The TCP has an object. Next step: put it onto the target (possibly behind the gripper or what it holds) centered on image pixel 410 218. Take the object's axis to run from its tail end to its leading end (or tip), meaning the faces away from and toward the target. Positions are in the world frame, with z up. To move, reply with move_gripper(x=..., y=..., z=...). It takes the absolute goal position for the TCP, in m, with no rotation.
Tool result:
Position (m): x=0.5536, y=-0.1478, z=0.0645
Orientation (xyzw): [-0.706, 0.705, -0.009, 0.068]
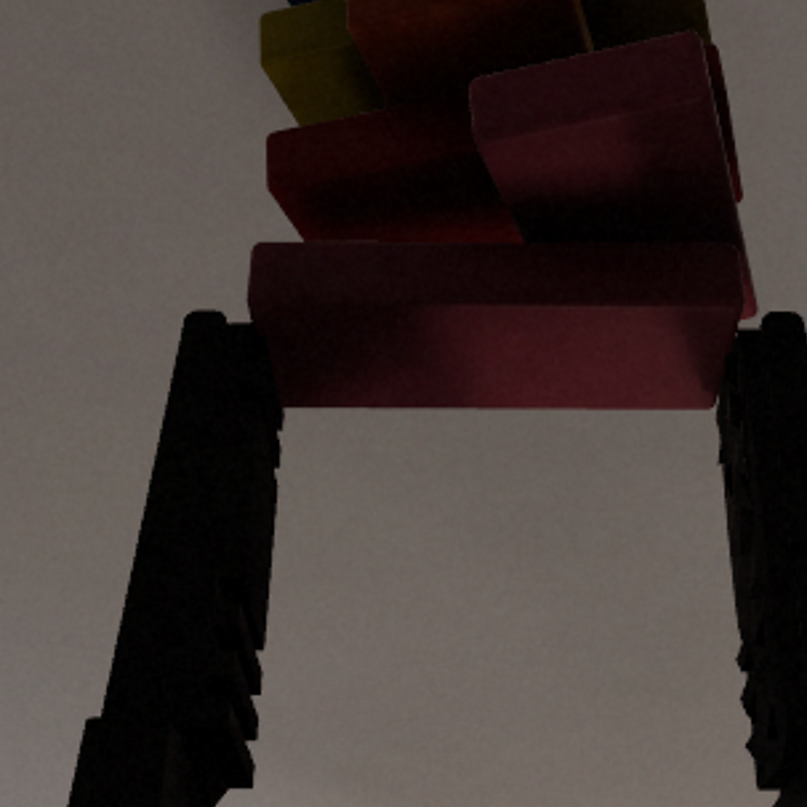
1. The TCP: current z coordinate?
0.0645 m
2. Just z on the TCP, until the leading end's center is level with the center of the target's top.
move_gripper(x=0.5536, y=-0.1478, z=0.0548)
